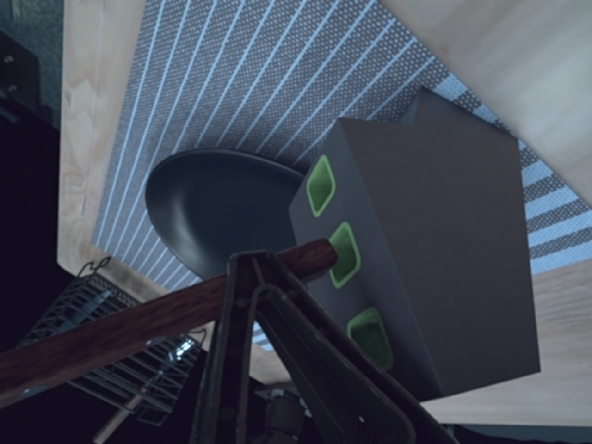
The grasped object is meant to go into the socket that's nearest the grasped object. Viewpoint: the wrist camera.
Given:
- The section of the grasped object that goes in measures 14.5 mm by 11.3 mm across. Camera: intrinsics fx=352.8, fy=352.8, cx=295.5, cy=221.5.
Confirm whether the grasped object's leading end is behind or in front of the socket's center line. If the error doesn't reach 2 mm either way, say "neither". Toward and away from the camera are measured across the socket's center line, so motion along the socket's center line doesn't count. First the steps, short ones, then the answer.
Leading end at (327, 255), socket at (340, 255)
Gap along the axis ≈ 9.6 mm
Pushed straight in, it lands at (349, 254)
Its miss has a component of 8.9 px toward the viewer
Scale that way ≈ 1.31 px/mm
Offset = 8.9 / 1.31 = 6.8 mm
=> In front
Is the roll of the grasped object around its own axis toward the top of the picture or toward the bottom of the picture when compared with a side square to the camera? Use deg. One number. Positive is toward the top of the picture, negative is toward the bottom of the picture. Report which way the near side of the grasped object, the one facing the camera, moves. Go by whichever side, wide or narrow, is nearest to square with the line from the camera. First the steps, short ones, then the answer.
Across its leading end, its midline runs from (320, 243) to (334, 267)
Square to the camera, that would run from (321, 242) to (332, 268)
So it's rolled about 16° toward the top of the picture
=> +16
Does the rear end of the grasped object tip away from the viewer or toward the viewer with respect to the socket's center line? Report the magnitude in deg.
8° toward
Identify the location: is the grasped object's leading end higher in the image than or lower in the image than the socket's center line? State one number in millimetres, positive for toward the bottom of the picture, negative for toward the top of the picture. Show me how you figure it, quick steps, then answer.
Leading end at (327, 255), socket at (340, 255)
Gap along the axis ≈ 9.6 mm
Pushed straight in, it lands at (349, 254)
Its miss has a component of 1.1 px toward the top of the picture
Scale that way ≈ 2.61 px/mm
Offset = 1.1 / 2.61 = 0.4 mm
=> -0.4
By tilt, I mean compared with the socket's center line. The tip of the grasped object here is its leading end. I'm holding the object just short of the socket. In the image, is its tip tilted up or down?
Up
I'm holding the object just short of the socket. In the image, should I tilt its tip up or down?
Down
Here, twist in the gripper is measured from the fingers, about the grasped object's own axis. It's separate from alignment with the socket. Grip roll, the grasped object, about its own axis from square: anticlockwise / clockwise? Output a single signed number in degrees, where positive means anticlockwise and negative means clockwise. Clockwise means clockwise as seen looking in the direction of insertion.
-2
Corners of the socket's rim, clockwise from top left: (345, 223), (359, 264), (336, 285), (325, 248)
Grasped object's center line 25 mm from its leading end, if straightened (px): (261, 259)
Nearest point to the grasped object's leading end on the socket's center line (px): (319, 257)
